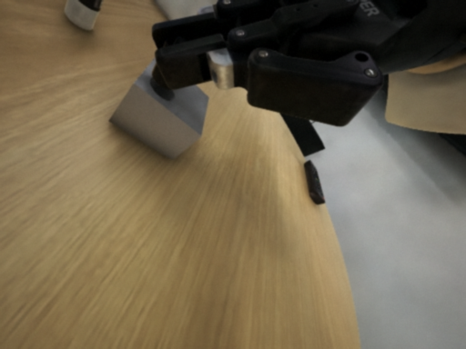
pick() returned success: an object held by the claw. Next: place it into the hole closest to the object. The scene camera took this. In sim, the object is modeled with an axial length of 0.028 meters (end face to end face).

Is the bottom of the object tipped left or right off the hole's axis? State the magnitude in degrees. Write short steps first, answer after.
Bottom at (163, 80)
10 mm back along its center line: (171, 68)
If it were straight, that would be at (172, 69)
The difference has a component of 1.8 px left
At about 1.9 px/mm, that's 1.8 / 1.9 = 0.9 mm
Its back end leans asin(0.9 / 10) = 5° that way, so its bottom points right
Answer: right, 5°

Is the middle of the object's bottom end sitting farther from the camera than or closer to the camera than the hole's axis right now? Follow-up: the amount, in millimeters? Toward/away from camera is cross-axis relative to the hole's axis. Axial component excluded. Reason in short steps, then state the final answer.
Bottom at (163, 80), hole at (163, 89)
Gap along the axis ≈ 7.3 mm
Pushed straight in, it lands at (158, 87)
Its miss has a component of 2.2 px closer to the camera
Scale that way ≈ 0.77 px/mm
Offset = 2.2 / 0.77 = 2.9 mm
Answer: closer, 2.9 mm

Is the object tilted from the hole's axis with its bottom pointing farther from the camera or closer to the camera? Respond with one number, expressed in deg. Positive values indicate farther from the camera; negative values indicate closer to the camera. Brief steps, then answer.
Bottom at (163, 80)
10 mm back along its center line: (171, 68)
If it were straight, that would be at (172, 69)
The difference has a component of 0.3 px closer to the camera
At about 0.71 px/mm, that's 0.3 / 0.71 = 0.4 mm
Its back end leans asin(0.4 / 10) = 2° that way, so its bottom points farther from the camera
Answer: 2

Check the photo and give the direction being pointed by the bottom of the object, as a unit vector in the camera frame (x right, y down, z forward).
[-0.68, 0.43, 0.60]

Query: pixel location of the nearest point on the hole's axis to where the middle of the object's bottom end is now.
(168, 82)
